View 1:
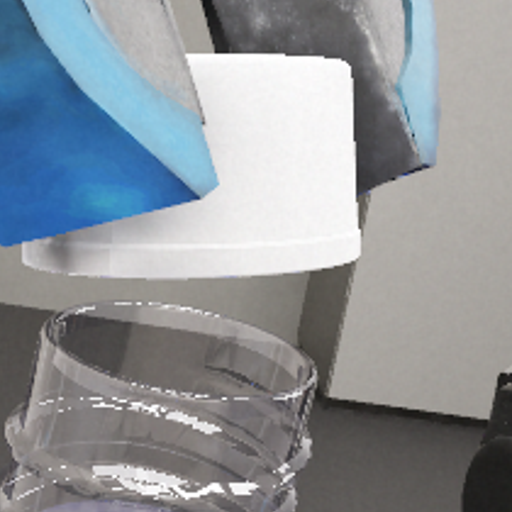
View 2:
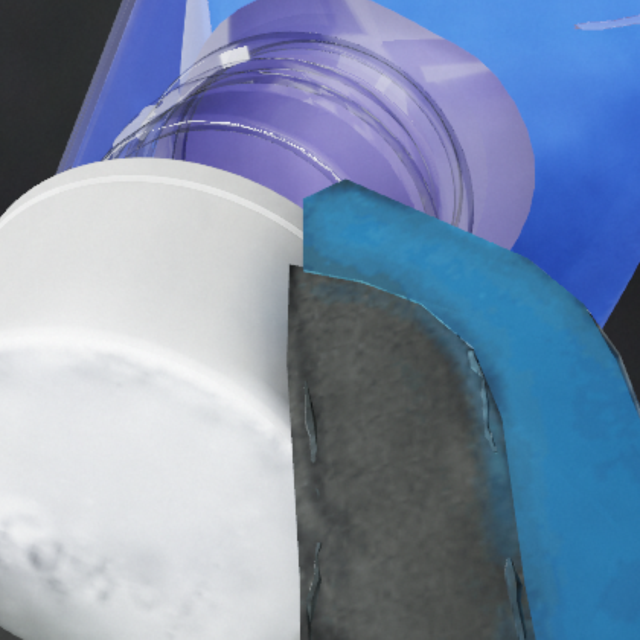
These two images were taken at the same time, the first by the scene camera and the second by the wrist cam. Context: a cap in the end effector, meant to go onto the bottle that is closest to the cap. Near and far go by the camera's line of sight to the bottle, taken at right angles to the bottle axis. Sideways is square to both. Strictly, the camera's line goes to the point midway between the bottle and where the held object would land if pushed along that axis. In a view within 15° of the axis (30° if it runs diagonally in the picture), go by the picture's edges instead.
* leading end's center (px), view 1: x=192, y=256
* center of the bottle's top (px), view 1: x=182, y=342
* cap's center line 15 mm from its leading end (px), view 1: x=192, y=132
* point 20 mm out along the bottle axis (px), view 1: x=214, y=182
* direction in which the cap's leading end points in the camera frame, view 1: [0.01, 1.00, -0.01]
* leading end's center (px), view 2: x=180, y=342
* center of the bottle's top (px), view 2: x=224, y=276
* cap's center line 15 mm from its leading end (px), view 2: x=134, y=453
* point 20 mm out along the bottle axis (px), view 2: x=152, y=366
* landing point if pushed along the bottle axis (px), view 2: x=214, y=298
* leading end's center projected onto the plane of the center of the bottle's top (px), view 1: x=177, y=334

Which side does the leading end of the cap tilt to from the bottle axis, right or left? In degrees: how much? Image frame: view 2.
11° left

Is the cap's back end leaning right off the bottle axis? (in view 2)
yes

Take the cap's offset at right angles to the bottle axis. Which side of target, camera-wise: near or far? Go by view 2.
Far.

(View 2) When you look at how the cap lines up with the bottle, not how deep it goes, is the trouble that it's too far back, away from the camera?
Yes

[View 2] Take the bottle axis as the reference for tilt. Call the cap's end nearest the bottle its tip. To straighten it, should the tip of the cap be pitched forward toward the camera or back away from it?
The tip should be pitched back away from the camera.

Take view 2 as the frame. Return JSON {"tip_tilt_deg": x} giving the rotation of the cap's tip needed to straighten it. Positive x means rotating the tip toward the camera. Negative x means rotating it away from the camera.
{"tip_tilt_deg": -8}

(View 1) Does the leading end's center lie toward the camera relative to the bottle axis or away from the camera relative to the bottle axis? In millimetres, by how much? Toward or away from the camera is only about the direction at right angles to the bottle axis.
2.7 mm away
